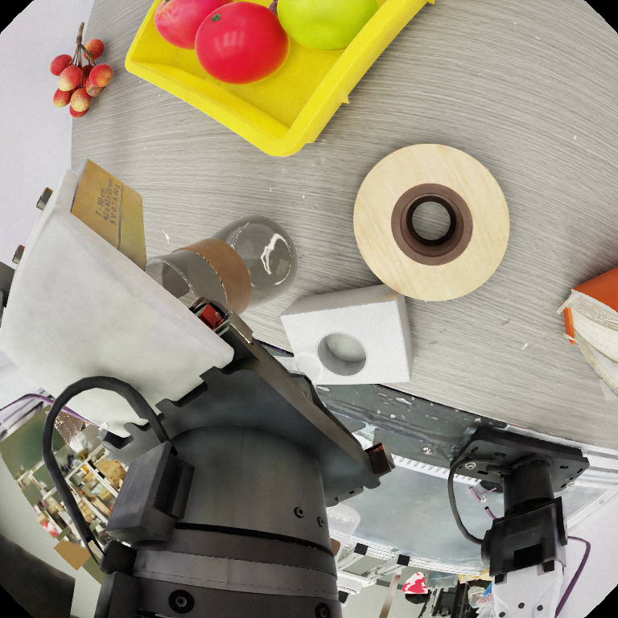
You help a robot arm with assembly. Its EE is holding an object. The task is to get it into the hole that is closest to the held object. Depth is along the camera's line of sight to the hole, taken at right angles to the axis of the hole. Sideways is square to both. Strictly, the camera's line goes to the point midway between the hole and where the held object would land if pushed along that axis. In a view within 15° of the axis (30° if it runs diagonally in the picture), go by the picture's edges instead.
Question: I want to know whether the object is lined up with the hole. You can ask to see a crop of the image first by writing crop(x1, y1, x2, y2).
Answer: crop(220, 260, 400, 440)
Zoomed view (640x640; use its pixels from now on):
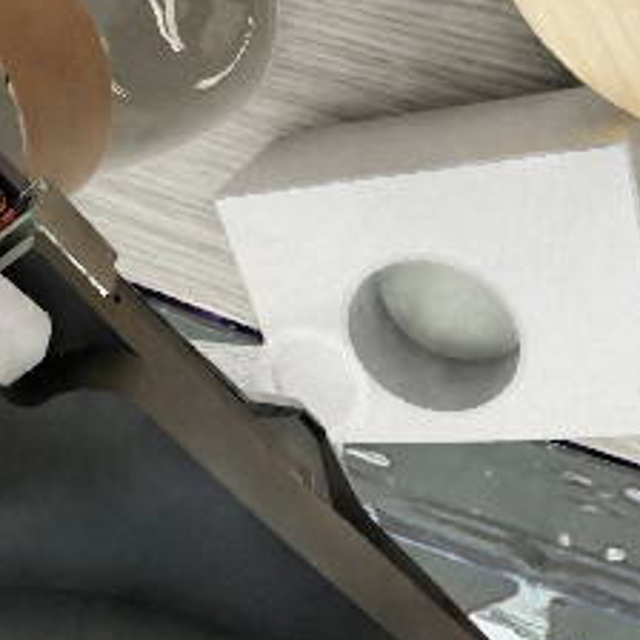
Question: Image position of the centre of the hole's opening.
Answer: (431, 339)
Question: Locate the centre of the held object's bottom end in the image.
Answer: (314, 383)
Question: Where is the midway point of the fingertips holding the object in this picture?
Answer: (257, 401)
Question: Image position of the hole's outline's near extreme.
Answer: (472, 275)
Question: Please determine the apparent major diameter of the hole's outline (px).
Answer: 181
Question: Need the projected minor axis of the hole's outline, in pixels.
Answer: 142
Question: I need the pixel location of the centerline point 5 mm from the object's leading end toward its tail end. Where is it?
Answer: (304, 391)
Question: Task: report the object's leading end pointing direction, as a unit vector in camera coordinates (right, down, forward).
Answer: [0.49, -0.26, 0.83]
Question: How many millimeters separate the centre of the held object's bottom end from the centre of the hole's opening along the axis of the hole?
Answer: 8.1 mm
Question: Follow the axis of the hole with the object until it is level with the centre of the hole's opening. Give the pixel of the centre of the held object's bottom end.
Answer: (325, 366)
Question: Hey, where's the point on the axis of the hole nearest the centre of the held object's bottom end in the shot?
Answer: (422, 357)
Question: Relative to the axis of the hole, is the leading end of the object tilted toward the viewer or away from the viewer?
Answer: away
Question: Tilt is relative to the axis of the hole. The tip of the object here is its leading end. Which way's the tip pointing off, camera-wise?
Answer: Away from the camera.
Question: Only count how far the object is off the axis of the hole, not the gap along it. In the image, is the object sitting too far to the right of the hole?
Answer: No
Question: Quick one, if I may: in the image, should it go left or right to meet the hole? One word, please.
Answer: right
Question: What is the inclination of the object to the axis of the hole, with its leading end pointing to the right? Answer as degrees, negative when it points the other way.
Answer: 10
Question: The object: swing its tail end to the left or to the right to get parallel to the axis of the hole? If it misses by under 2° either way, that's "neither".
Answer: right
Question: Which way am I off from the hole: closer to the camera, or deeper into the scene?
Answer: Deeper into the scene.
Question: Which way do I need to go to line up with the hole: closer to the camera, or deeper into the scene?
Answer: Closer to the camera.
